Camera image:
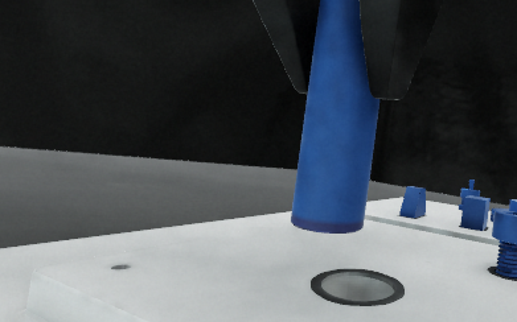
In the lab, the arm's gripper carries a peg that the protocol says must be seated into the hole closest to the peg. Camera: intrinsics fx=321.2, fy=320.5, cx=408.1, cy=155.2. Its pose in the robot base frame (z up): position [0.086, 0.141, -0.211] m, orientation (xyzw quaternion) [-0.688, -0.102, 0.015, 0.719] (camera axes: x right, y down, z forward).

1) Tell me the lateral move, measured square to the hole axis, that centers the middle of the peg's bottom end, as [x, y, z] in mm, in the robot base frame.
[7.9, 4.2, 0.0]

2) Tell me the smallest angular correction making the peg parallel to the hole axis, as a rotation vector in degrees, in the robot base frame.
[-1, 0, 0]

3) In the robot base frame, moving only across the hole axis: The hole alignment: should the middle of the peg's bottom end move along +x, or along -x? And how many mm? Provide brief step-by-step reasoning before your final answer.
Move right ≈ 8.8 mm, along [0.95, 0.32, 0.00]
Move farther from the camera ≈ 1.4 mm, along [-0.32, 0.95, 0.00]
x: 8.8 × 0.95 + 1.4 × -0.32 = 7.9 mm
Final answer: 7.9 mm +x

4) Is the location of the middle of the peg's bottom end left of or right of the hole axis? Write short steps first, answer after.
Lower end at (327, 225), hole at (358, 285)
Gap along the axis ≈ 13.4 mm
Pushed straight in, it lands at (319, 284)
Its miss has a component of 39.0 px left
Scale that way ≈ 4.43 px/mm
Offset = 39.0 / 4.43 = 8.8 mm
Final answer: Left

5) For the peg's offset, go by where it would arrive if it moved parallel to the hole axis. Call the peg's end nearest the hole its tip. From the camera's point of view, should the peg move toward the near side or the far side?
Toward the far side.

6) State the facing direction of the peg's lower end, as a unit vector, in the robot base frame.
[0.00, 0.01, -1.00]
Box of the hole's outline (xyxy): [321, 272, 395, 301]
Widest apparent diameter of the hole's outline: 74 px
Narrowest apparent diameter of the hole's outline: 28 px
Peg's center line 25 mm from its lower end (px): (342, 116)
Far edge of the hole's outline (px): (358, 272)
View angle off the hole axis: 69 degrees
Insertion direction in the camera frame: [-0.13, 0.99, -0.03]
